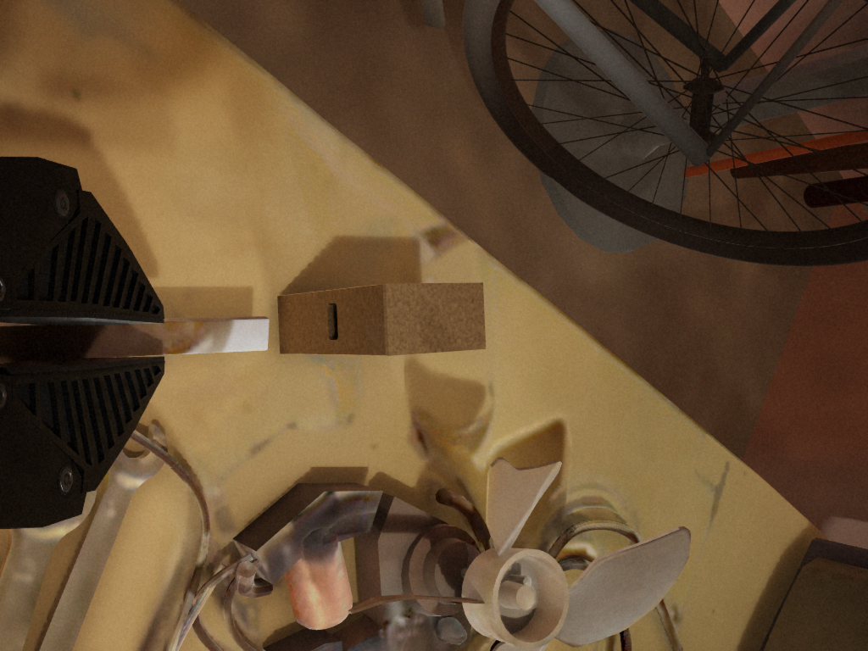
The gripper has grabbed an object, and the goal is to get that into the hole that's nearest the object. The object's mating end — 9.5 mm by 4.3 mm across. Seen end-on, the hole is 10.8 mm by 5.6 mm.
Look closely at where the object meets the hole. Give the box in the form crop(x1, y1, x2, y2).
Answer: crop(160, 200, 400, 440)
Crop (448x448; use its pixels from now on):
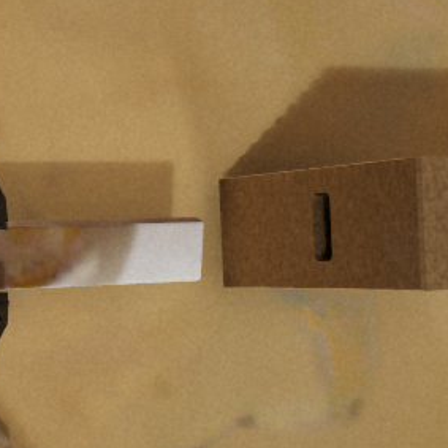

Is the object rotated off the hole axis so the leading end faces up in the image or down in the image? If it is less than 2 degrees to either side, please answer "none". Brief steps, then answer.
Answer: Leading end at [196, 248]
20 mm back along its center line: [67, 253]
If it were straight, that would be at [67, 254]
The difference has a component of 1.0 px up in the image
At about 6.93 px/mm, that's 1.0 / 6.93 = 0.1 mm
Its tail end leans asin(0.1 / 20) = 0° that way
So: none

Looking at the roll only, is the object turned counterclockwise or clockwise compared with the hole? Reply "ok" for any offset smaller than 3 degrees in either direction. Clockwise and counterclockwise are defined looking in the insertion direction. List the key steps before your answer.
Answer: Across its leading end, its midline runs from [195, 279] to [197, 218]
Matched to the hole, that would run from [197, 279] to [195, 218]
So it's rolled about 11° clockwise
So: clockwise

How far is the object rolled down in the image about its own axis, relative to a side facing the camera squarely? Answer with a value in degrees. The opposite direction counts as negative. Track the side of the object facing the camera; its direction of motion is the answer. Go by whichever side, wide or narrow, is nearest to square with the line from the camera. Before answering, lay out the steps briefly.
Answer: Across its leading end, its midline runs from [195, 279] to [197, 218]
Square to the camera, that would run from [197, 279] to [195, 218]
So it's rolled about 11° down in the image
So: 11

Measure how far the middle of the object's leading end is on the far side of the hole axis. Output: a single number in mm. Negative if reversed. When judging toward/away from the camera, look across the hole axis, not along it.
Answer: 2.9

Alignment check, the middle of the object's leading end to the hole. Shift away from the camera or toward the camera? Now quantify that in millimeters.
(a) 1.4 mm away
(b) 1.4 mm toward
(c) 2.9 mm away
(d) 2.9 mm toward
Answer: d

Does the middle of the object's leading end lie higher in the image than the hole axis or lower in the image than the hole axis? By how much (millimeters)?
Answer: lower, 2.5 mm

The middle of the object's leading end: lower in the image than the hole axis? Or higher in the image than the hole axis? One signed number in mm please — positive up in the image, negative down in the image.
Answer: -2.5
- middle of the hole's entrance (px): [322, 227]
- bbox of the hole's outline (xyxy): [312, 192, 332, 261]
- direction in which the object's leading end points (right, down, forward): [0.81, -0.03, 0.58]
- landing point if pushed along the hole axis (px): [313, 243]
